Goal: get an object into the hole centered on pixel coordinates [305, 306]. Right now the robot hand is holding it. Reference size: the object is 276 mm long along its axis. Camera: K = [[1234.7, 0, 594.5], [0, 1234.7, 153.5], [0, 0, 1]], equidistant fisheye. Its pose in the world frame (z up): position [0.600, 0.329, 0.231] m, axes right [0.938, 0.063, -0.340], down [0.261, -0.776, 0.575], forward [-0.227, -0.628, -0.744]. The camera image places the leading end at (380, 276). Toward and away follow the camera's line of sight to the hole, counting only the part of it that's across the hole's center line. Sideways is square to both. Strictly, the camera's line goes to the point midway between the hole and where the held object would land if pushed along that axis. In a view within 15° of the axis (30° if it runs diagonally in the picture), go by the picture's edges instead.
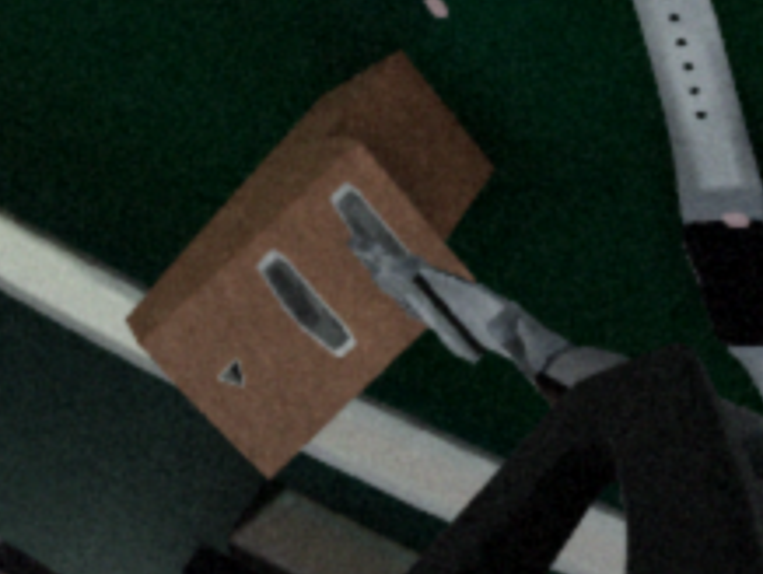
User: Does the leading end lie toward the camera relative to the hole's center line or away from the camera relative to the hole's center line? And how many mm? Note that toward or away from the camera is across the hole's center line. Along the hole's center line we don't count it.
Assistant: Away, 5 mm
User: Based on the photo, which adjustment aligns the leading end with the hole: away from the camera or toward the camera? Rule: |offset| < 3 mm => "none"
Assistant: Toward
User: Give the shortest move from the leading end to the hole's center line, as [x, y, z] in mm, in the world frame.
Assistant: [-5.9, -4.3, 11.6]
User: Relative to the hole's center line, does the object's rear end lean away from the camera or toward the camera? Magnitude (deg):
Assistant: Away, 2°
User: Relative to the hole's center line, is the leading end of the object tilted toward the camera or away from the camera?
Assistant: Toward
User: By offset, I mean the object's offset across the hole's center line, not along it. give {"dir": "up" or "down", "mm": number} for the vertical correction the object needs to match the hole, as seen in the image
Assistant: {"dir": "down", "mm": 13}
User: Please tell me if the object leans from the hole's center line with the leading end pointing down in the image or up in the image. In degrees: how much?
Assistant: Up, 1°
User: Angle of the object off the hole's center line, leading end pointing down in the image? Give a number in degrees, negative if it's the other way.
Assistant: -1
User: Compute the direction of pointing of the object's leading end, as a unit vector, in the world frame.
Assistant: [-0.65, -0.53, -0.54]
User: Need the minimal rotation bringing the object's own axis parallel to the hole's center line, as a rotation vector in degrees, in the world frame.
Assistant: [-1, 0, 2]
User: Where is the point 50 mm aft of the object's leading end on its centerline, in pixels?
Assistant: (476, 326)
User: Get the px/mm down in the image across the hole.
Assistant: 4.8
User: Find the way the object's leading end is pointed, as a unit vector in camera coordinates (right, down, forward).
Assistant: [-0.46, -0.07, 0.88]
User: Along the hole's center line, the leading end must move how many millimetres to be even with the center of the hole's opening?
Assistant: Unclear at this size: about 14 to 41 mm. A closer look would settle it.
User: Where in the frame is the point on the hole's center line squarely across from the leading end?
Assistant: (327, 321)
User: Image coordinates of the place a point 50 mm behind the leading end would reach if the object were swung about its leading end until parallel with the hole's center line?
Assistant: (471, 318)
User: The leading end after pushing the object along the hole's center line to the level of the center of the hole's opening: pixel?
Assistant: (354, 264)
